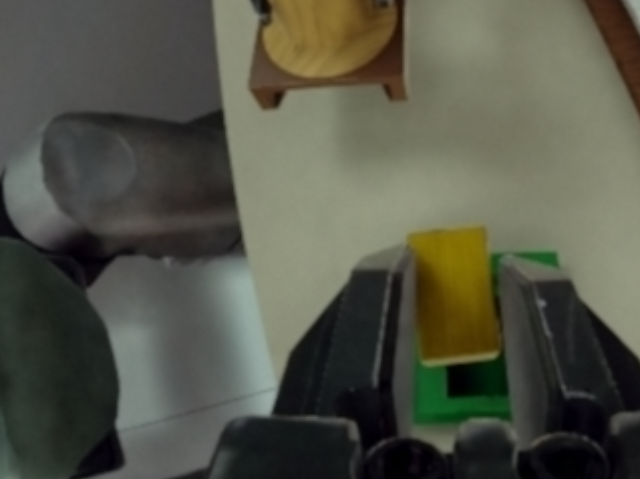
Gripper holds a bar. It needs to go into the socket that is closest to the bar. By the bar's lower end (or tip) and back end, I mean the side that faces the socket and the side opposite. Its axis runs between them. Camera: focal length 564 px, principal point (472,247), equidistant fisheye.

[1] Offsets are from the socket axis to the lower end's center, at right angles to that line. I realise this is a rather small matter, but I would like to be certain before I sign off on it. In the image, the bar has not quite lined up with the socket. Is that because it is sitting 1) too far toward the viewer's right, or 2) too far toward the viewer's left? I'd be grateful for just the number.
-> 2

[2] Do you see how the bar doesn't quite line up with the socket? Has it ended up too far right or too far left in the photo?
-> It's ended up too far left.

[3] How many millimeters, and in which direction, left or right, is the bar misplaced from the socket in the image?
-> 5.9 mm, left

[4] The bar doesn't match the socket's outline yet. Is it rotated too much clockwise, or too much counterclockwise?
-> It's rotated too much counterclockwise.

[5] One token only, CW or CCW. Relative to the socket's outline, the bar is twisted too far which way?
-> CCW

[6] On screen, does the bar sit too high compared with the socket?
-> Yes

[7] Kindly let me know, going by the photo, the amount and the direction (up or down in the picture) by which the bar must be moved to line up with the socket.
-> Down, 6.8 mm
